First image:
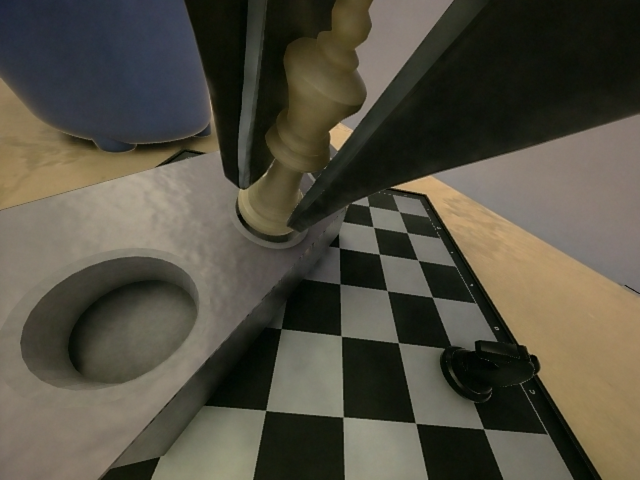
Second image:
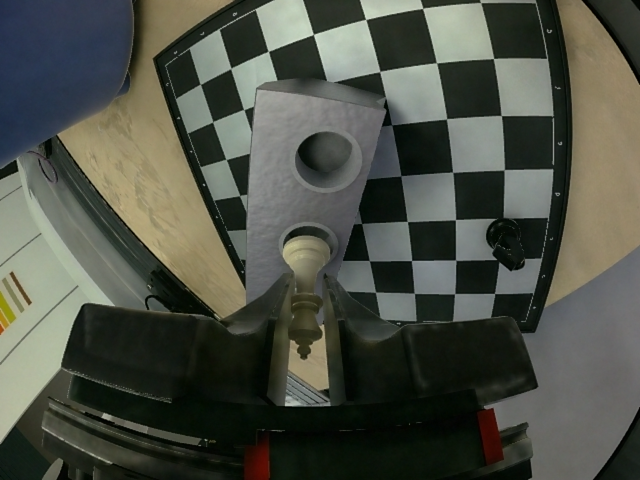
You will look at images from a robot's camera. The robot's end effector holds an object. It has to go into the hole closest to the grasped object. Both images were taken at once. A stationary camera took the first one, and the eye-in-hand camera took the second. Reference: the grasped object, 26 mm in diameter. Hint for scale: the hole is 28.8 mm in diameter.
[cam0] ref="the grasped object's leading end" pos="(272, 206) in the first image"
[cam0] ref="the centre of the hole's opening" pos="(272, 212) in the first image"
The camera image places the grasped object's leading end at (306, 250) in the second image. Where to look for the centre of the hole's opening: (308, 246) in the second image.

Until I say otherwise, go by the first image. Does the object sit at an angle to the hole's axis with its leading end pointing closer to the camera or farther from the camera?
Farther
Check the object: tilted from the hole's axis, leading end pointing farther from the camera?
Yes
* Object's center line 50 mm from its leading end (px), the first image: (330, 71)
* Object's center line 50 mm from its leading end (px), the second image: (304, 335)
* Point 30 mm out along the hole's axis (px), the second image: (307, 286)
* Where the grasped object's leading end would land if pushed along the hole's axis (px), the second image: (306, 247)
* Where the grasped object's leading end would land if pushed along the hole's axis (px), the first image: (270, 211)
